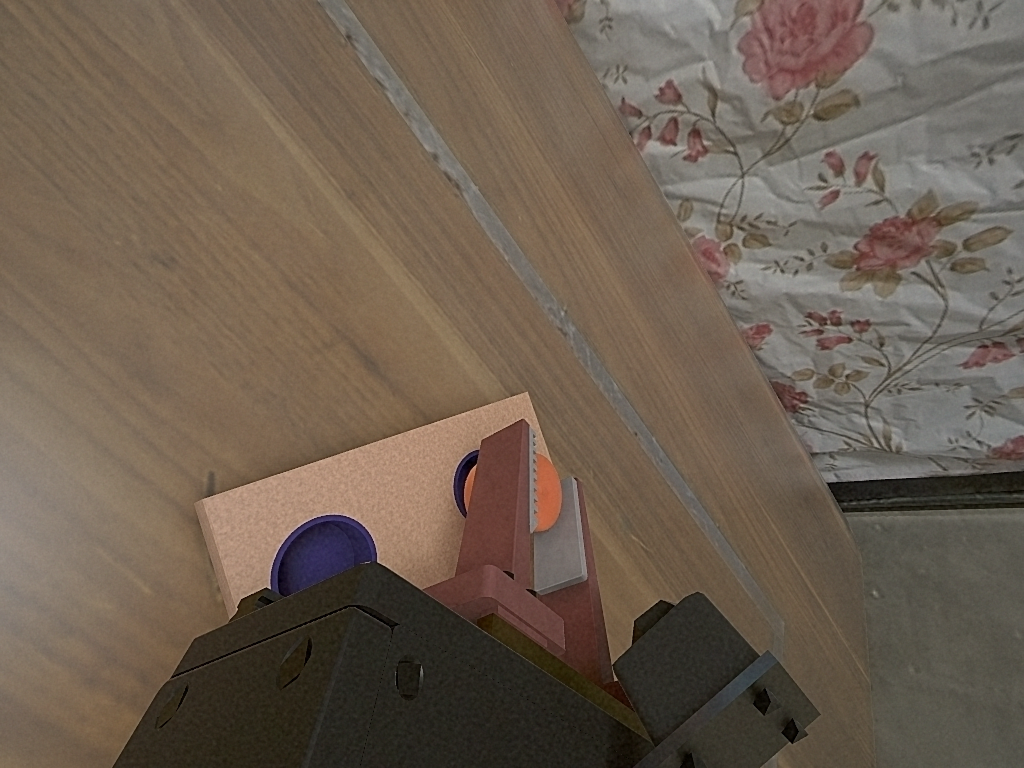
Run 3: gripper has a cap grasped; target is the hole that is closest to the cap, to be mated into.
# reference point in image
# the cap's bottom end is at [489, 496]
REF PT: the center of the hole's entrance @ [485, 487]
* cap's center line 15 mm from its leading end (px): [520, 493]
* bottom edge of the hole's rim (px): [488, 522]
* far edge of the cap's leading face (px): [512, 493]
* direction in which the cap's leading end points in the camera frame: [-0.76, 0.25, 0.60]
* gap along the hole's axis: 11 mm
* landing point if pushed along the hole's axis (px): [472, 498]
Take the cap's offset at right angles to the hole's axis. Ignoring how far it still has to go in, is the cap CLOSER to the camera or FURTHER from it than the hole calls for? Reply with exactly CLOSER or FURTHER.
CLOSER
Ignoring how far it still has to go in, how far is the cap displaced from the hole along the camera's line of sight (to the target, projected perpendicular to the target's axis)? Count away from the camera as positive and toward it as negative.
-7 mm
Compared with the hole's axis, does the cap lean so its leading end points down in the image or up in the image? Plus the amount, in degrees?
down, 0.2°
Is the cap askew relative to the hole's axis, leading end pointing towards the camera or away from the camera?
towards
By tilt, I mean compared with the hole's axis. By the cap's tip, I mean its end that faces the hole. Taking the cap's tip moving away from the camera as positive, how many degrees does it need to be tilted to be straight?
8.5°
